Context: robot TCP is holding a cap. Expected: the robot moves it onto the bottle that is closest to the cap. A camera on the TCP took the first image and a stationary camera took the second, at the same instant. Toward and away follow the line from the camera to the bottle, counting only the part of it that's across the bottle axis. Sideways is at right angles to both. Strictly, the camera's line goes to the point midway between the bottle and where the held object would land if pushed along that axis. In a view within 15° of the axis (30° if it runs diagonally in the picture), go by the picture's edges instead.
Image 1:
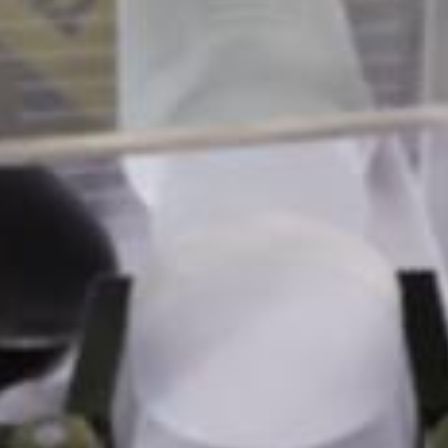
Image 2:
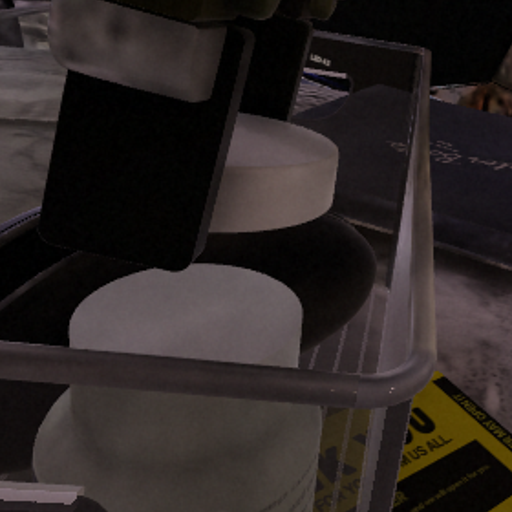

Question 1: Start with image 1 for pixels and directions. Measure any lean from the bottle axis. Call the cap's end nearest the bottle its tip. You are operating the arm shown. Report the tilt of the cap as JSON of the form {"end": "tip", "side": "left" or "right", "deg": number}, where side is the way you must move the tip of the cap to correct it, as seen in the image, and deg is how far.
{"end": "tip", "side": "left", "deg": 5.0}

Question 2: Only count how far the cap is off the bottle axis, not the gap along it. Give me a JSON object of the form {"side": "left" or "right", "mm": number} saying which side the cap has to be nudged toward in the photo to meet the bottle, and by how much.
{"side": "right", "mm": 2}

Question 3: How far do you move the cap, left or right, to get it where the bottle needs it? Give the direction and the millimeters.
2 mm right
